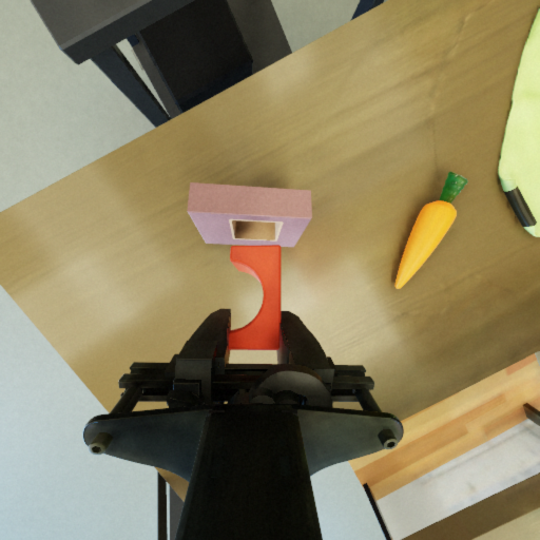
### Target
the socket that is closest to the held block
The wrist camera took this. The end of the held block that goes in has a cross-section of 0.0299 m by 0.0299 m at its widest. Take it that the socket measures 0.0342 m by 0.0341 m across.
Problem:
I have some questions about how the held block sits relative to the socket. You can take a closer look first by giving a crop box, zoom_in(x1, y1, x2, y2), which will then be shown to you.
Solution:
zoom_in(140, 110, 410, 380)
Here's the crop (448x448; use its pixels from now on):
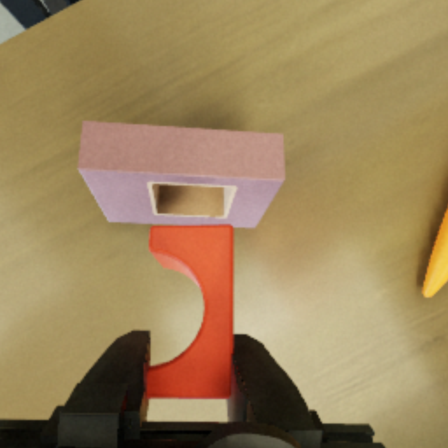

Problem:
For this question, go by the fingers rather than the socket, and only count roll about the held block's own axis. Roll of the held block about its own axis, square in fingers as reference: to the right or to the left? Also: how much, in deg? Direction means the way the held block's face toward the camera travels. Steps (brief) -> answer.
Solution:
Across its leading end, its midline runs from (157, 236) to (232, 235)
Square in the fingers, that would run from (156, 235) to (232, 237)
So it's rolled about 6° to the left
So: left, 6°

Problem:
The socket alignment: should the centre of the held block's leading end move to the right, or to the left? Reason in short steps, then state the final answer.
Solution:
Leading end at (194, 236), socket at (191, 202)
Gap along the axis ≈ 23.6 mm
Pushed straight in, it lands at (196, 181)
Its miss has a component of 4.2 px to the right
Scale that way ≈ 2.29 px/mm
Offset = 4.2 / 2.29 = 1.8 mm
So: left

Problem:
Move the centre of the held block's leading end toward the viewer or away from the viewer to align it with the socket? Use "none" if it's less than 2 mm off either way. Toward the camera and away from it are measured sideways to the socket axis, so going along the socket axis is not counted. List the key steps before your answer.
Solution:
Leading end at (194, 236), socket at (191, 202)
Gap along the axis ≈ 23.6 mm
Pushed straight in, it lands at (196, 181)
Its miss has a component of 20.8 px toward the viewer
Scale that way ≈ 0.98 px/mm
Offset = 20.8 / 0.98 = 21.2 mm
So: away

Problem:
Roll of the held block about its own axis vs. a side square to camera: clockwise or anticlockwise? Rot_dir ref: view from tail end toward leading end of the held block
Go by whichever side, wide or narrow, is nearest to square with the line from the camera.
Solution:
anticlockwise

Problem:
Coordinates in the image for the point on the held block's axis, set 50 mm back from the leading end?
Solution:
(193, 368)

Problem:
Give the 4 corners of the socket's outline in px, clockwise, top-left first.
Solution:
(151, 183), (232, 187), (223, 216), (157, 213)

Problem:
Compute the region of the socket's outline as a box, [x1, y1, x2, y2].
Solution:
[151, 183, 232, 216]

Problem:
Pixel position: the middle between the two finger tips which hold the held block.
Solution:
(190, 362)

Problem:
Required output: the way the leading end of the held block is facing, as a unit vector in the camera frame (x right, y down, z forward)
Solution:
[0.00, -0.98, 0.21]

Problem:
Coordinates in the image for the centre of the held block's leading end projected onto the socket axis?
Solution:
(190, 250)
